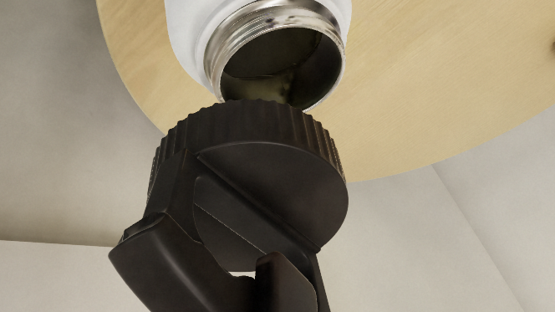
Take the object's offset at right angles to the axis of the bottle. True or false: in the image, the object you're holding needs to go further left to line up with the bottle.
False
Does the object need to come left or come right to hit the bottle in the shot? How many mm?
Right, 24.4 mm
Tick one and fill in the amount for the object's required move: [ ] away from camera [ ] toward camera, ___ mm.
Toward camera, 3.8 mm
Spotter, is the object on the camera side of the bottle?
No
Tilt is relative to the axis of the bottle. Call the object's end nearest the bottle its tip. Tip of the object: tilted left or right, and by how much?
Right by 7°
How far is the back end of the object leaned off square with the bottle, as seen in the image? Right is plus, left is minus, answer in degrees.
-7°
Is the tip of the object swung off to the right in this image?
Yes.
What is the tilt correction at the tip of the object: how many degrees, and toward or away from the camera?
12° toward the camera
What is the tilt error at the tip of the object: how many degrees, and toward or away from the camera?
12° away from the camera
